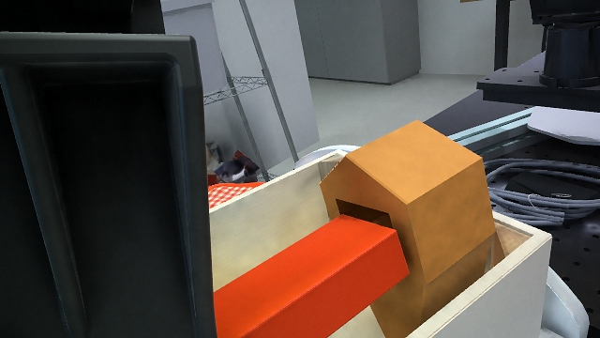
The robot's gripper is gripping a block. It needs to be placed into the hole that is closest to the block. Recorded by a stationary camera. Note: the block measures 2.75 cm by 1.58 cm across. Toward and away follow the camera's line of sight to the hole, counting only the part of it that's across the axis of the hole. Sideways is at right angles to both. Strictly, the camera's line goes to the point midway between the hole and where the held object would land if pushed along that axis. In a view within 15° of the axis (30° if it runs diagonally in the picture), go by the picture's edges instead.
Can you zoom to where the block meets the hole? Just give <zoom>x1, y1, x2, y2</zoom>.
<zoom>130, 8, 460, 338</zoom>
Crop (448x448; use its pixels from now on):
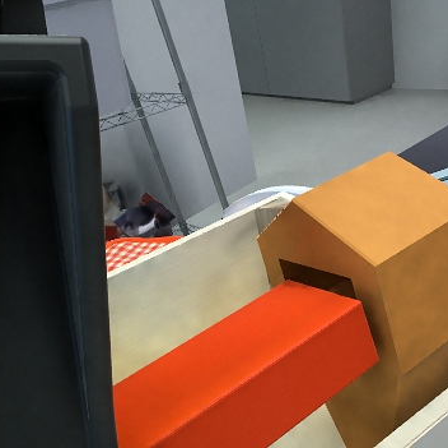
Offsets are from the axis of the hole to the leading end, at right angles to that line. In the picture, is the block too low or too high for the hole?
It's too low in the picture.
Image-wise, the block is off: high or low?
Low
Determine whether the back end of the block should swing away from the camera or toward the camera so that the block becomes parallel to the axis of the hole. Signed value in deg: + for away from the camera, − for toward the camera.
-1
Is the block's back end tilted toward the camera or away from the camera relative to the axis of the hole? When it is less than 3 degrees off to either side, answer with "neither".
neither
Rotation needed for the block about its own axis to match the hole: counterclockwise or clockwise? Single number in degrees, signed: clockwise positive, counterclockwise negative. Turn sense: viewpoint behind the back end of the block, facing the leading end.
2
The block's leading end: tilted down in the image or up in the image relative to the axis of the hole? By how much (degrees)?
up, 1 degree
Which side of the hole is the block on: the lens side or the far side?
the lens side
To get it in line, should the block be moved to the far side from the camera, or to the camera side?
To the far side from the camera, 5.8 mm.
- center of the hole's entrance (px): (319, 297)
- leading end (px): (330, 316)
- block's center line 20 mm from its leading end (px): (266, 360)
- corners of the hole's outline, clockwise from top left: (278, 258), (351, 278), (368, 343), (294, 312)
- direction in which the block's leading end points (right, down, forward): [0.81, -0.41, 0.41]
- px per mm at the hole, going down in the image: 4.0
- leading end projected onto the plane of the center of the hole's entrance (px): (341, 309)
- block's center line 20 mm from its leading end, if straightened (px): (265, 358)
